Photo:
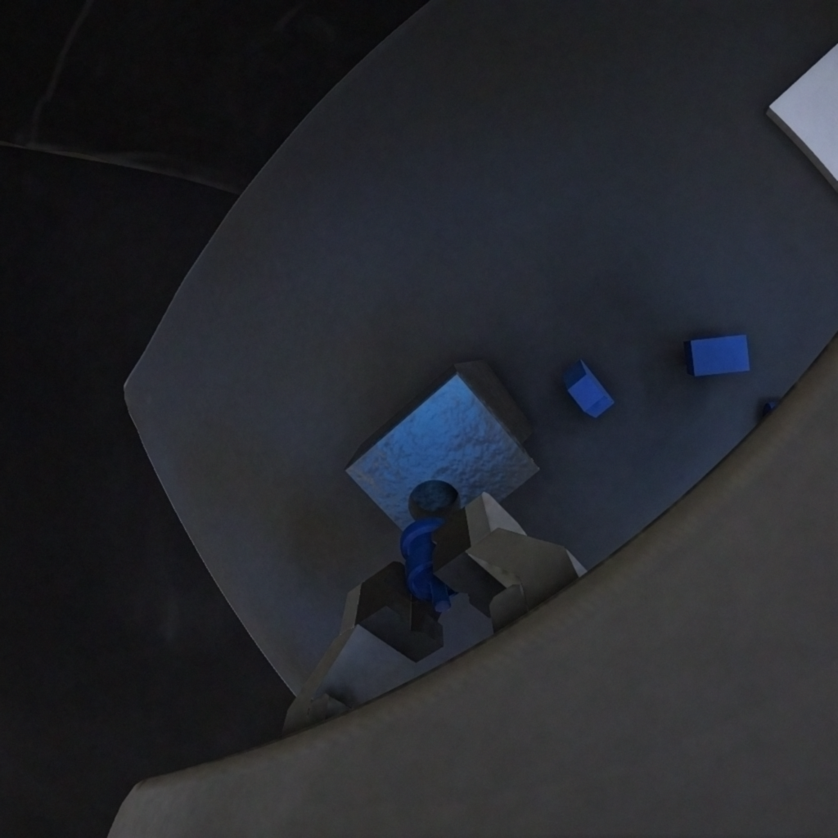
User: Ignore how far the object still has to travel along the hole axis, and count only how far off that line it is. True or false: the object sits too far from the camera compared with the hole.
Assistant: False
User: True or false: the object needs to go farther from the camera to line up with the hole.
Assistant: True
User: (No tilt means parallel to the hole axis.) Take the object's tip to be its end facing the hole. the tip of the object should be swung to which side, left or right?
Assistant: right
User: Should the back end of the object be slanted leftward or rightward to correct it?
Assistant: It should be slanted leftward.
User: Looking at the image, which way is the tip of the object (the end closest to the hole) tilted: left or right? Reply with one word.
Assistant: left
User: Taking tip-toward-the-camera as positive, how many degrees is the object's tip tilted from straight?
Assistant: 14 degrees
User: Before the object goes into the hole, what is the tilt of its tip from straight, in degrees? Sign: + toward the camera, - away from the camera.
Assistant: +14°
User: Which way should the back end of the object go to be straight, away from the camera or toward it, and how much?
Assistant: Toward the camera, 14 degrees.
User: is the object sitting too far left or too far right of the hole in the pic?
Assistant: too far left
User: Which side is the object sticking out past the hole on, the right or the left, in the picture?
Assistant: left
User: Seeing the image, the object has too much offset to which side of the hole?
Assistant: The left
